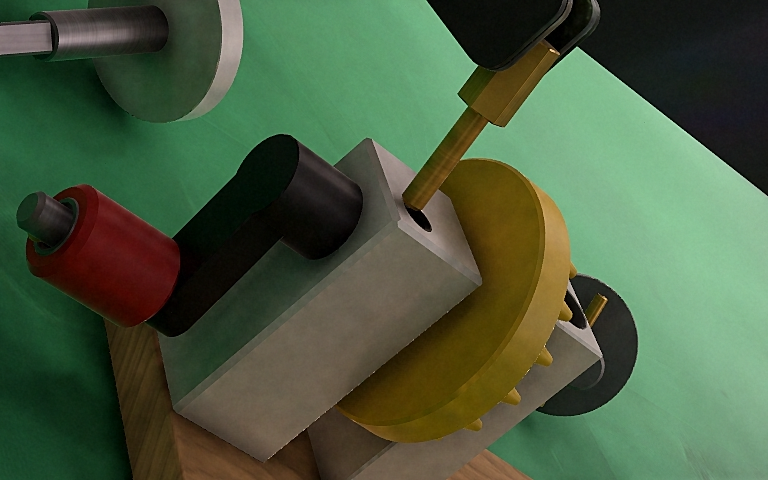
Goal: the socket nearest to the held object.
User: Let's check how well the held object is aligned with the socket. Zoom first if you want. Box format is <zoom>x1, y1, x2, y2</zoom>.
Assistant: <zoom>320, 60, 520, 260</zoom>
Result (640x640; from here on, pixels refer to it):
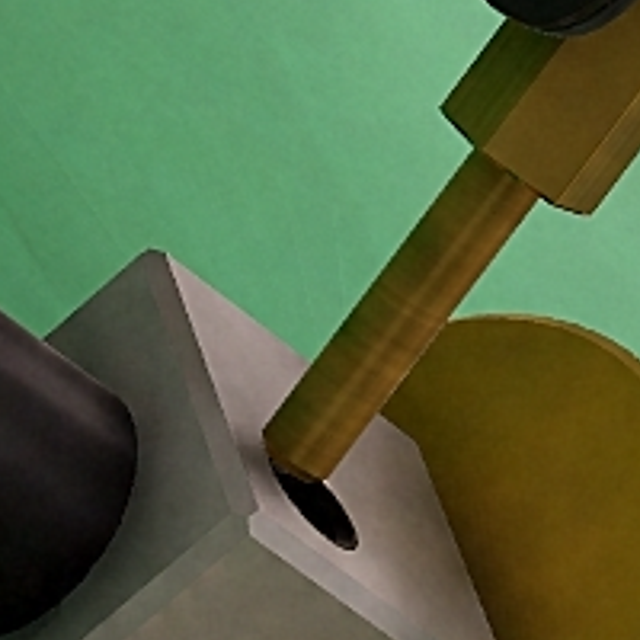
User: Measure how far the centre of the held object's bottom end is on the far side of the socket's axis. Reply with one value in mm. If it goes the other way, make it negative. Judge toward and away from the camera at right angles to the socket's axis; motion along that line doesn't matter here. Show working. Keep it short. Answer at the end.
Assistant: Leading end at (287, 464), socket at (313, 499)
Gap along the axis ≈ 0.9 mm
Pushed straight in, it lands at (276, 474)
Its miss has a component of 11.9 px to the near side
Scale that way ≈ 4.78 px/mm
Offset = 11.9 / 4.78 = 2.5 mm
Final answer: -2.5
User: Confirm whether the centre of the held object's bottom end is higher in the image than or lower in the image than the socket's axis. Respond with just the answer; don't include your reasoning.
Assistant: higher
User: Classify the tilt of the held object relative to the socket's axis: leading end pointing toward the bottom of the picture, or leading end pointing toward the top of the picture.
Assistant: down
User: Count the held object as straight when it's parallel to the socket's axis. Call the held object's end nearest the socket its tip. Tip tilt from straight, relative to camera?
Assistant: 6° toward the camera.
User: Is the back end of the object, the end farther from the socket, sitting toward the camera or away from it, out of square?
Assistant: Away from it
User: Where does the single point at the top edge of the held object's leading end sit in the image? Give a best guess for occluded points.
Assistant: (254, 439)
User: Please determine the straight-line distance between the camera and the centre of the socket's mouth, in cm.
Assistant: 39.5 cm
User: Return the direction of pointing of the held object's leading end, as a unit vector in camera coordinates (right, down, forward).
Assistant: [-0.59, 0.78, 0.21]
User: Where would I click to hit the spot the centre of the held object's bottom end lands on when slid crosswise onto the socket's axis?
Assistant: (324, 490)
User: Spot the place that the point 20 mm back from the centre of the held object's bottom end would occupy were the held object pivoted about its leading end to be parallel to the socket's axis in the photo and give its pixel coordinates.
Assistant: (530, 258)
